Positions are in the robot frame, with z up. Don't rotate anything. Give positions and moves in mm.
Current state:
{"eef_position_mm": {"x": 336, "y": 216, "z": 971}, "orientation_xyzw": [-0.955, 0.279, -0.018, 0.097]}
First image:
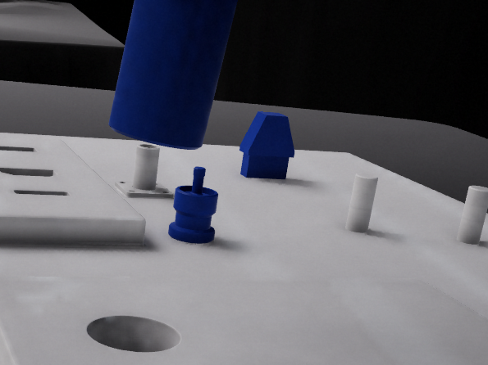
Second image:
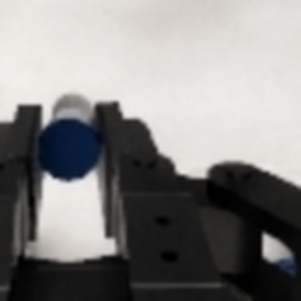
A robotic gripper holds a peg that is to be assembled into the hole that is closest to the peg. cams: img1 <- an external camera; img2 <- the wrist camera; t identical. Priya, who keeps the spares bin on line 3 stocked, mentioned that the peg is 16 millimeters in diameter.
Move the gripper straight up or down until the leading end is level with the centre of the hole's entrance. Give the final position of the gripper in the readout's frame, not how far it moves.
{"x": 336, "y": 216, "z": 936}

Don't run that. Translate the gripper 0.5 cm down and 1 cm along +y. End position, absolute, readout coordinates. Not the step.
{"x": 336, "y": 226, "z": 966}
